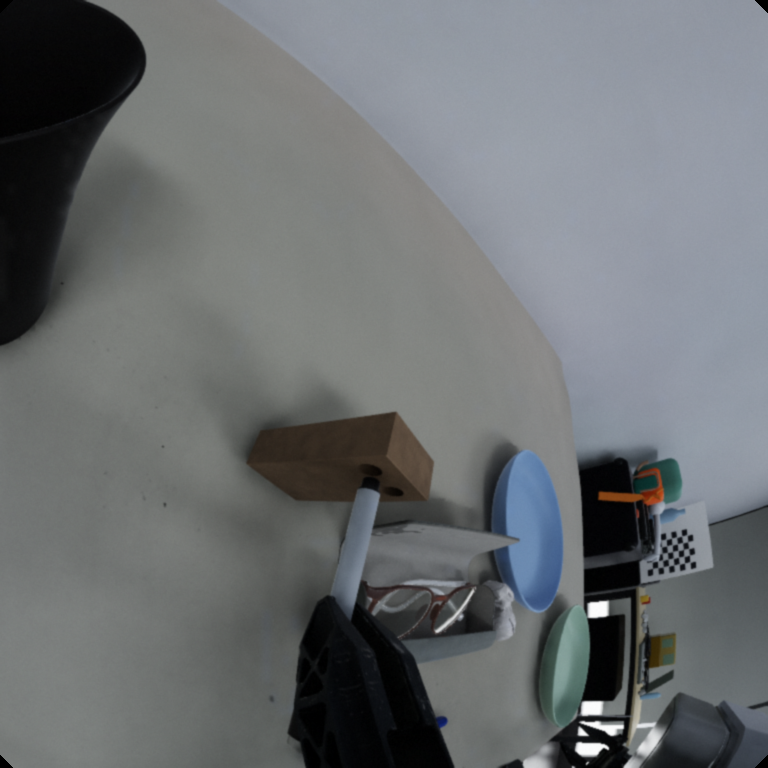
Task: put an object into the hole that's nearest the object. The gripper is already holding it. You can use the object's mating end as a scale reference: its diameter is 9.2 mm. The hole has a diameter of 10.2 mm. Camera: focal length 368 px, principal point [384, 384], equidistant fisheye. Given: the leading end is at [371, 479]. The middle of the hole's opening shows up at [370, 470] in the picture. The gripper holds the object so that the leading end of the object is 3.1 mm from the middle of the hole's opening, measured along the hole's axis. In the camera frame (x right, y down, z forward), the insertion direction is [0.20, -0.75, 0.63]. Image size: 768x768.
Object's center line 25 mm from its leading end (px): [357, 537]
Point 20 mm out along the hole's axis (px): [358, 515]
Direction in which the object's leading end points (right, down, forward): [0.20, -0.77, 0.61]
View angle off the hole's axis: 65°
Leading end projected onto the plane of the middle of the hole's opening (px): [373, 473]
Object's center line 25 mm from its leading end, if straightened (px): [357, 537]
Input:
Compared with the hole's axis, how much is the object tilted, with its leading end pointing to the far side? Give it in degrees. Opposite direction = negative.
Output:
-1
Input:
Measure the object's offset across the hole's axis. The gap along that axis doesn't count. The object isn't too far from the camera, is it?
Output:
Yes, it is.
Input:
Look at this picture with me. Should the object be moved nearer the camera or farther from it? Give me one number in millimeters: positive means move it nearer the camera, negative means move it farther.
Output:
+2.3 mm
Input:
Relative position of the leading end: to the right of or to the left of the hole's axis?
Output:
Right
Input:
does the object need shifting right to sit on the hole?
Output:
no
